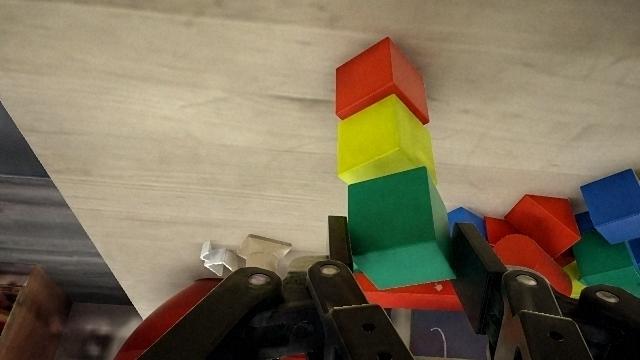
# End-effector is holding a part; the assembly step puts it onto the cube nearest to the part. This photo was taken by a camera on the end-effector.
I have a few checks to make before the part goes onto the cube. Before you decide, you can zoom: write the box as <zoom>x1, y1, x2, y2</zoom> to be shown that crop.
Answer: <zoom>300, 40, 560, 300</zoom>
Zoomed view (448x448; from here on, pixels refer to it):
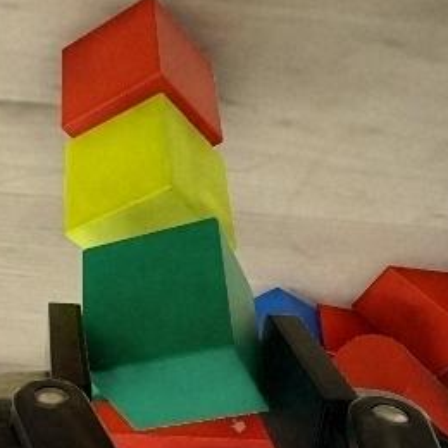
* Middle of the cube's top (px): x=151, y=243
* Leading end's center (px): x=169, y=269
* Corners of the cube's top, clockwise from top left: x=62, y=235, x=170, y=186, x=239, y=252, x=135, y=291
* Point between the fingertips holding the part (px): x=166, y=347
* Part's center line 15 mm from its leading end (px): x=174, y=330
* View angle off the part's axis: 56 degrees
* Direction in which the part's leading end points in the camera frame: [0.03, -0.81, 0.59]
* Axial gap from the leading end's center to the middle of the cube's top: 1.1 cm
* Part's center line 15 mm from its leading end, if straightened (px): x=174, y=330
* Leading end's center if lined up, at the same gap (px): x=154, y=285
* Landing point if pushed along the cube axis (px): x=165, y=226

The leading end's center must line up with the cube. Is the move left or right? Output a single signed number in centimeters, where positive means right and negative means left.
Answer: -0.3

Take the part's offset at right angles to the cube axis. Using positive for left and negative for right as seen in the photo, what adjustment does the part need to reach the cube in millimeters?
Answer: +3 mm

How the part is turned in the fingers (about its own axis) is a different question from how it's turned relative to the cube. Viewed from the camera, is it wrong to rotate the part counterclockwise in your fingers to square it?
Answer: Yes

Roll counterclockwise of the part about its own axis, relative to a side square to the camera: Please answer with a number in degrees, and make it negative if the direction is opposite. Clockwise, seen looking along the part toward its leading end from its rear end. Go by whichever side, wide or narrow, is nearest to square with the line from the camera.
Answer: +16

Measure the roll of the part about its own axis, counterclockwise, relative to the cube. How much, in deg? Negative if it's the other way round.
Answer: -14

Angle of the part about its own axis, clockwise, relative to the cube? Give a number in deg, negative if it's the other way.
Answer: +14

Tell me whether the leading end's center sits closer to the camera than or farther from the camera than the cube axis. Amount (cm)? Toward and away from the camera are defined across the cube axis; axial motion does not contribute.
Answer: 0.6 cm closer
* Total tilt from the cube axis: 1 degree
